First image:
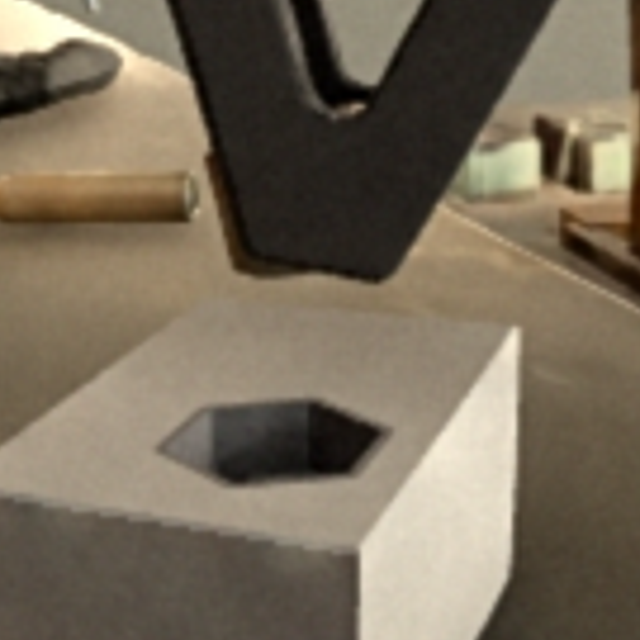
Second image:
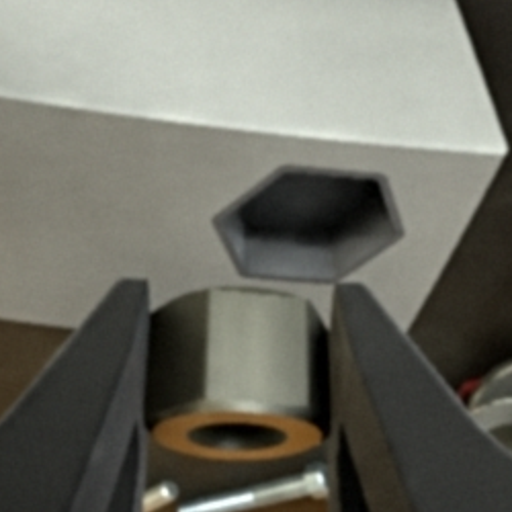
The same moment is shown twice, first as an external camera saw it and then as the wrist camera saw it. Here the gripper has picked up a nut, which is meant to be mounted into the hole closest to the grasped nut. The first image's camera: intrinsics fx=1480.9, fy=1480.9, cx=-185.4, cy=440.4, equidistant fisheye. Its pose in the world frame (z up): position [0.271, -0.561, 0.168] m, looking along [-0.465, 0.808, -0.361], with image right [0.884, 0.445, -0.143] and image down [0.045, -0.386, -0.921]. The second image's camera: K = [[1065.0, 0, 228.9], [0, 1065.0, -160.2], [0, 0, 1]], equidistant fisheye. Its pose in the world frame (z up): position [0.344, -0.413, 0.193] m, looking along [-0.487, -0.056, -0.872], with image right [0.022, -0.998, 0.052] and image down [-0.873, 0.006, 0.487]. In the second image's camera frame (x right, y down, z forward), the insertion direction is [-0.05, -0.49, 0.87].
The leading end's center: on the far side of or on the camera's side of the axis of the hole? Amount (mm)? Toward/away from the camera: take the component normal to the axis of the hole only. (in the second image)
camera's side, 5.5 mm
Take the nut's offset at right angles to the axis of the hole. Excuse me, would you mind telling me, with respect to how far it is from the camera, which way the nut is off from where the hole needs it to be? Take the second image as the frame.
Too near the camera
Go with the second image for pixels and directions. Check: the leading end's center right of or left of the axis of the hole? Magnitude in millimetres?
left, 8.8 mm
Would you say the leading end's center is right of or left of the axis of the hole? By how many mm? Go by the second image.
left, 8.8 mm
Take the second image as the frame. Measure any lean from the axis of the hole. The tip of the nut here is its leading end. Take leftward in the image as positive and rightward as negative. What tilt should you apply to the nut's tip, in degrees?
5.4°
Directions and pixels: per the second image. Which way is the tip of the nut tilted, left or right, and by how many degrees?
Right, 5.4 degrees
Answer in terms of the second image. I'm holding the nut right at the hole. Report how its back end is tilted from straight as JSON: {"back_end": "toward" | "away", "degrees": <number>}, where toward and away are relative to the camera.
{"back_end": "away", "degrees": 11.1}
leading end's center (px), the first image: (328, 255)
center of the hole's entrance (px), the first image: (275, 439)
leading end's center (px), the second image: (239, 319)
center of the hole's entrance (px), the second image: (310, 228)
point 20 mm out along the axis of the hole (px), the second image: (330, 368)
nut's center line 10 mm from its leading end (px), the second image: (237, 407)
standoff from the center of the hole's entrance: 16.0 mm
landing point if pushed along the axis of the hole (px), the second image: (231, 207)
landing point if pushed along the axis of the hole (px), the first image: (332, 406)
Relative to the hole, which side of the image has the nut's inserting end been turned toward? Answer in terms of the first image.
Right
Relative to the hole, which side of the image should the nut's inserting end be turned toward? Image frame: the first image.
Left
